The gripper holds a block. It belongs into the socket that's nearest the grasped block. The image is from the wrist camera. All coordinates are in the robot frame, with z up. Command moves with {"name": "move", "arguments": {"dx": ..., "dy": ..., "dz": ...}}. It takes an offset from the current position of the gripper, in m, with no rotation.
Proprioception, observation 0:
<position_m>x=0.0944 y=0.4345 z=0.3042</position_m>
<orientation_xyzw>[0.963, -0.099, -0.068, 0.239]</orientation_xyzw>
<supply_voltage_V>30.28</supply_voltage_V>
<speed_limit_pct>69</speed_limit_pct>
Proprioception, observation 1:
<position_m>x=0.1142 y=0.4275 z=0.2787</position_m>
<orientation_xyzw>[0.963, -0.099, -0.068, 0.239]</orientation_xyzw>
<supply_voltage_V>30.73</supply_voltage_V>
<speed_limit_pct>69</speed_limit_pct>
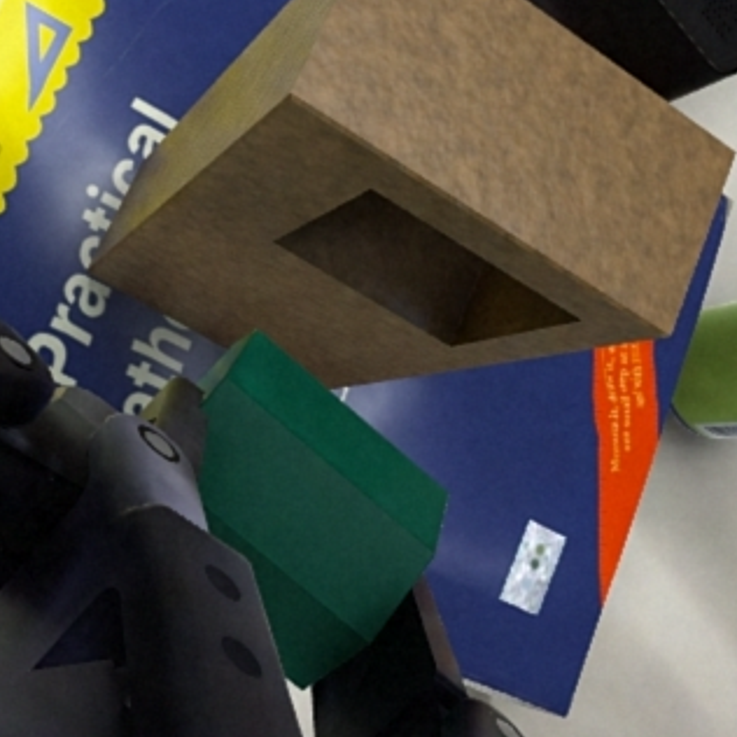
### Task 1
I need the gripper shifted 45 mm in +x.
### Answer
{"name": "move", "arguments": {"dx": 0.0450, "dy": 0.0000, "dz": 0.0000}}
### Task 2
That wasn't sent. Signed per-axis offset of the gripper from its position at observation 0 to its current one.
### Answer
x=0.0198 y=-0.0070 z=-0.0255
